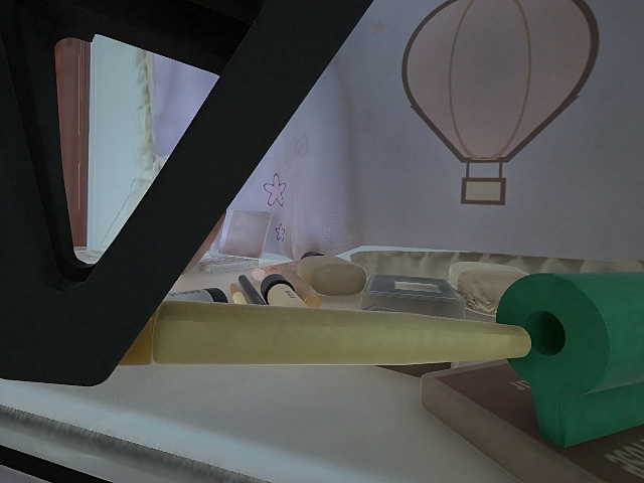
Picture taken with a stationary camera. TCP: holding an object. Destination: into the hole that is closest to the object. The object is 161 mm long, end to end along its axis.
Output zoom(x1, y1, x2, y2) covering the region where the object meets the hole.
zoom(380, 240, 590, 450)
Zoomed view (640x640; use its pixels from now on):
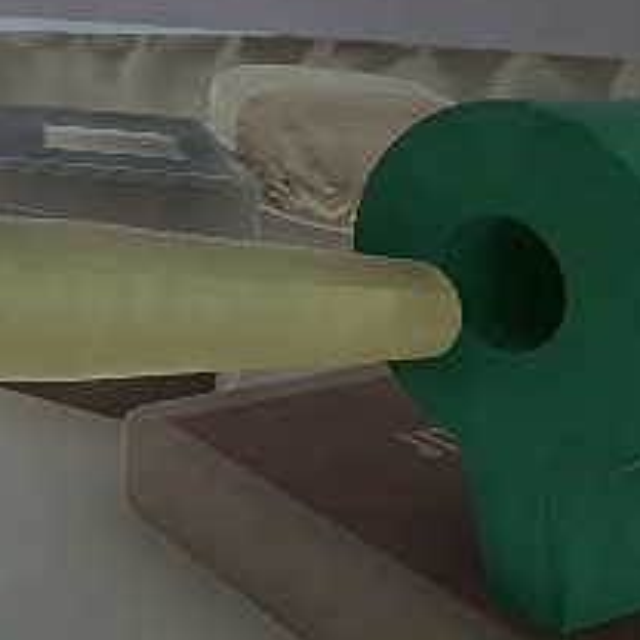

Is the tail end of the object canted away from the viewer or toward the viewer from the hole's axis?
away

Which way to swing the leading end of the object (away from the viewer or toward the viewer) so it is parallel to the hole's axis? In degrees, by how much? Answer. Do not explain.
away, 3.1°

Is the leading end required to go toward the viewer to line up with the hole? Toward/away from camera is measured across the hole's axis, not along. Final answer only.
yes

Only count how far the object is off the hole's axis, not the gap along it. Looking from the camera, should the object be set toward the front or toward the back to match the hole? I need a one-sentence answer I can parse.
It should be set toward the front.

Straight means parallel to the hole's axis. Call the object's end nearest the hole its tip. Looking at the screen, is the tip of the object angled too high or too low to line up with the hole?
Too low

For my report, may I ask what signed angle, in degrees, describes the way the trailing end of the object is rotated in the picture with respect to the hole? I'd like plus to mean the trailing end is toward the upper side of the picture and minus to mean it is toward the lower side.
+5.7°

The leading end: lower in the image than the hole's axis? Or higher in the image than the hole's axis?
lower

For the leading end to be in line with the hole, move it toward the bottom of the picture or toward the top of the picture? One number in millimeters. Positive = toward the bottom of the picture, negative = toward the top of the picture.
-1.3
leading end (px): (431, 308)
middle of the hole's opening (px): (500, 282)
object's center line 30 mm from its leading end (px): (98, 302)
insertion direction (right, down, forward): [0.92, 0.02, 0.39]
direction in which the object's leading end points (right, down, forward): [0.95, 0.10, 0.31]
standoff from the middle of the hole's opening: 6.0 mm
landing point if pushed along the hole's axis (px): (485, 302)
